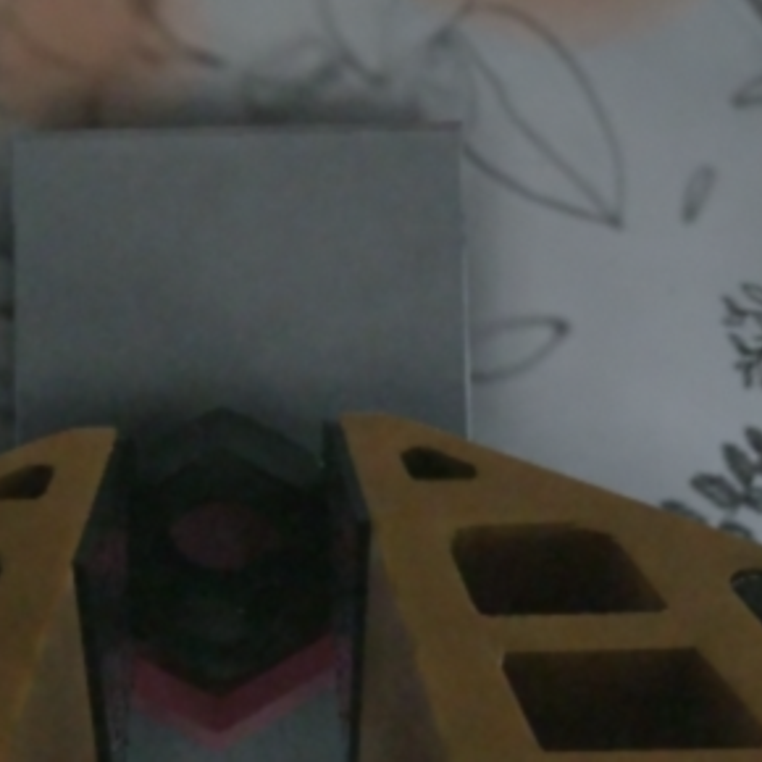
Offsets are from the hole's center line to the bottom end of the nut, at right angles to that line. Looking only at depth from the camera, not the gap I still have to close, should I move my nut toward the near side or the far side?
Toward the far side.
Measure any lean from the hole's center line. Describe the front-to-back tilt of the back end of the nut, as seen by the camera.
Leaning away from the camera
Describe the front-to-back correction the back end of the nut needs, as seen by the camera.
Leaning toward the camera
